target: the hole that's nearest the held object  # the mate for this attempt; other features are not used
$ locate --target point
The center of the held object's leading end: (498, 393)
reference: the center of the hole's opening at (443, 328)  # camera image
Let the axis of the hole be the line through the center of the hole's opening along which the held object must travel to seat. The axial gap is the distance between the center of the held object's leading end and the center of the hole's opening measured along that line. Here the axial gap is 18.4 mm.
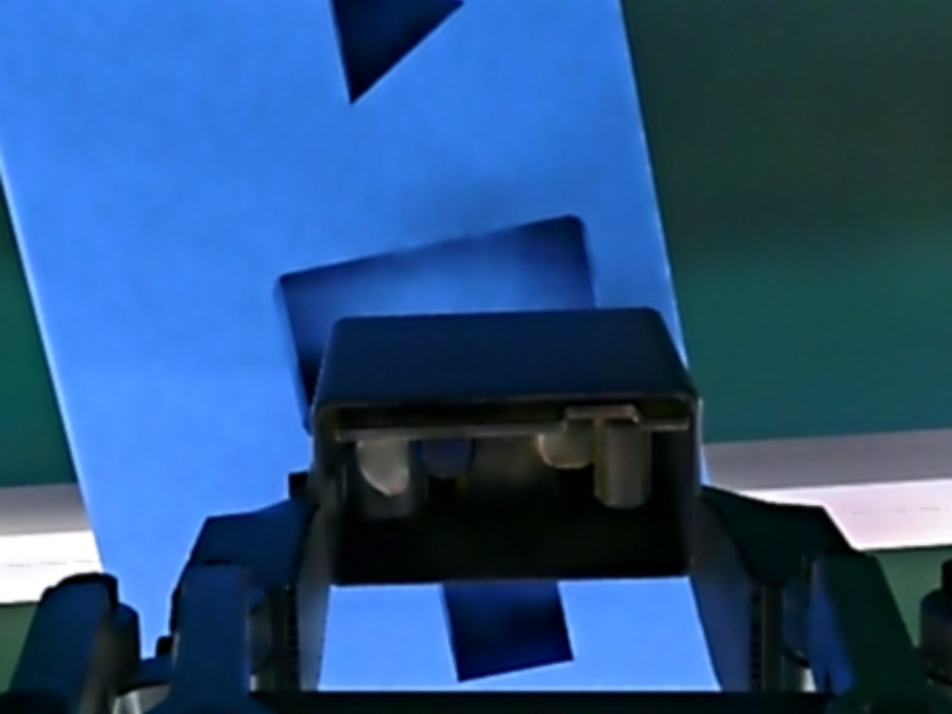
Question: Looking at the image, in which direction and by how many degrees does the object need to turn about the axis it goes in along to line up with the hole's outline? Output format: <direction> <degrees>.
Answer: counterclockwise 10
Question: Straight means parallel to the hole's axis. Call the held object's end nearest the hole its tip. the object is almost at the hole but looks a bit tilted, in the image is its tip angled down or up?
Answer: its tip is angled up.
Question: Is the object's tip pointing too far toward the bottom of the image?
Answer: No
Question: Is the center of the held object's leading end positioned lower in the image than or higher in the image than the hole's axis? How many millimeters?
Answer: 6 mm lower
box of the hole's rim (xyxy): [268, 211, 616, 441]
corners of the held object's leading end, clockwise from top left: (328, 314), (663, 303), (664, 470), (337, 480)
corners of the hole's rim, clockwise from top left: (268, 277), (584, 211), (616, 379), (306, 441)
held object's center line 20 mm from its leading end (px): (502, 438)
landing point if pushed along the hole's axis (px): (492, 364)
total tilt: 4°
